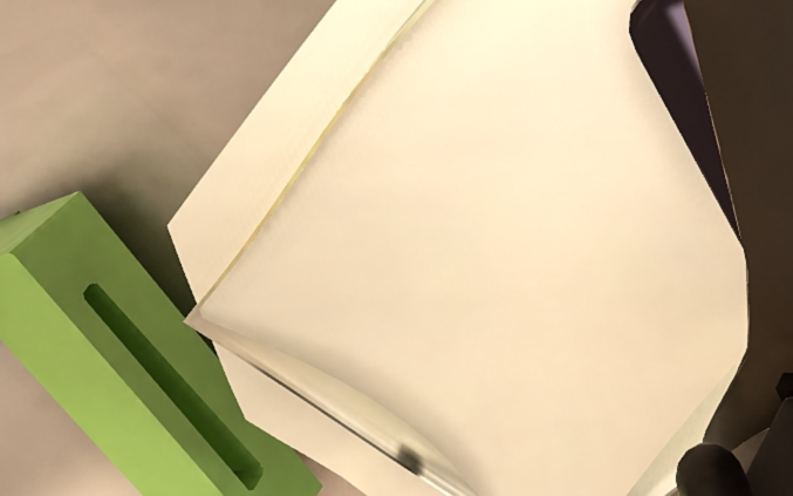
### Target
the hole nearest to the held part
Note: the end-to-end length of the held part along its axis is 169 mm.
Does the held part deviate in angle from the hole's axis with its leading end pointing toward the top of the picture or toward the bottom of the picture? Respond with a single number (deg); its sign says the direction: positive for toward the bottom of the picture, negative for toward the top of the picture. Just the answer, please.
1
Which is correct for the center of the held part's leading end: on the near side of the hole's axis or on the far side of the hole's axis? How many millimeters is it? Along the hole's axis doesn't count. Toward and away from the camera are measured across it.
3.8 mm to the near side
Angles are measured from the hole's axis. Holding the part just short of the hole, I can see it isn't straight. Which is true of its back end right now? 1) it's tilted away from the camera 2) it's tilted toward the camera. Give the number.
1
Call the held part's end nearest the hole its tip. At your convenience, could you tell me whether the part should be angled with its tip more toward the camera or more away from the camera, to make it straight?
Away
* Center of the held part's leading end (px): (701, 161)
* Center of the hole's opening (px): (178, 387)
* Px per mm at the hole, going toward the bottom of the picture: 3.7
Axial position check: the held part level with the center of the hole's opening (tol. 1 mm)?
No
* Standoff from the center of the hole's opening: 175.7 mm
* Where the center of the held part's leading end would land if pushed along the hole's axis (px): (150, 309)
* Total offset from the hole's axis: 22.7 mm
